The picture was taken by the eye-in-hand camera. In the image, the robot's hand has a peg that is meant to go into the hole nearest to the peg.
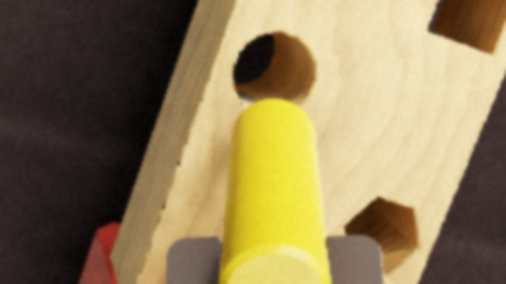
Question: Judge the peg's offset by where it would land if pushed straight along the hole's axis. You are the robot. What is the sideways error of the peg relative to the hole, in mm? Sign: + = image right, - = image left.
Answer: -2 mm
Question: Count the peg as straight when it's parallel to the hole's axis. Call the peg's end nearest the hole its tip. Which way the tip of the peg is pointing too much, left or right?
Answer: It points too much to the right.
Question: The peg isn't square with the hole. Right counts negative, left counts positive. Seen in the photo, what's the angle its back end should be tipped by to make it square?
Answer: -15°
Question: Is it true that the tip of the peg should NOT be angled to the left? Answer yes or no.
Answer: no
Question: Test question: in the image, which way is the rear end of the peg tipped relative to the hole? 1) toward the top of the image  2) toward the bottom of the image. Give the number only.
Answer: 2
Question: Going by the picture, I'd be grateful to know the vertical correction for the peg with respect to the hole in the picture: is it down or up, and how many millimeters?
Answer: Up, 10 mm
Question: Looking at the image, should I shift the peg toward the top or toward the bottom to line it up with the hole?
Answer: Shift it toward the top of the image.
